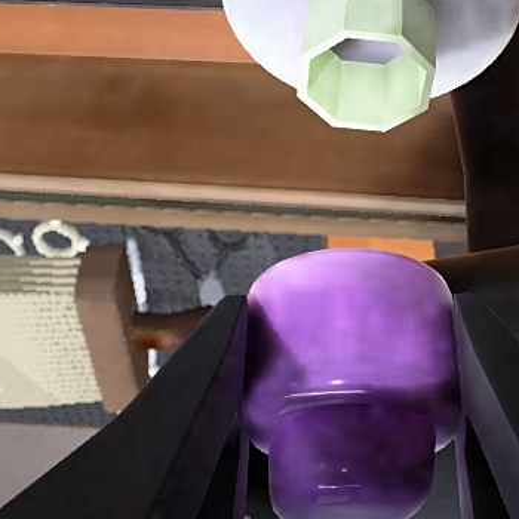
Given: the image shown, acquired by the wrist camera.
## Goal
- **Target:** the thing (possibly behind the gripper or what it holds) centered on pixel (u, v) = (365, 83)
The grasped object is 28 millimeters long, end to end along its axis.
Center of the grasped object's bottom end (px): [348, 299]
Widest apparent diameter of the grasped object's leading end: 206 px
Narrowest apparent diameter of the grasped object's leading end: 103 px
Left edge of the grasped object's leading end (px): [245, 299]
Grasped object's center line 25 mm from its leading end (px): [353, 493]
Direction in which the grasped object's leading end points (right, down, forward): [-0.01, -0.74, 0.67]
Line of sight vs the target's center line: 43 degrees
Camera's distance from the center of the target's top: 14.1 cm
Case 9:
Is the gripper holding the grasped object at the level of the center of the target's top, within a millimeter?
No
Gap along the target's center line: 34.4 mm
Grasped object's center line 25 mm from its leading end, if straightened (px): [335, 486]
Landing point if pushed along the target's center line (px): [361, 116]
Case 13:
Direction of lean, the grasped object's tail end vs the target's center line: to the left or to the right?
Right
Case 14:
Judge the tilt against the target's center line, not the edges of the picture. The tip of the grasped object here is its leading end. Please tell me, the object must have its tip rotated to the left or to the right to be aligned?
To the right.
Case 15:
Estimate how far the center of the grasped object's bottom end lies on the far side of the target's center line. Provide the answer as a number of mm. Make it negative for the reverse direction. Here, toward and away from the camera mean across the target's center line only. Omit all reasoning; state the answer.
7.3
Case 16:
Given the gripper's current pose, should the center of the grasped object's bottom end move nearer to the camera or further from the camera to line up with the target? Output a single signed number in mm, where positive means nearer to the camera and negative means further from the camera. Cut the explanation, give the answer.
7.3
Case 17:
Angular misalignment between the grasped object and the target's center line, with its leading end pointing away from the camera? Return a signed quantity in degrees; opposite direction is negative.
-4
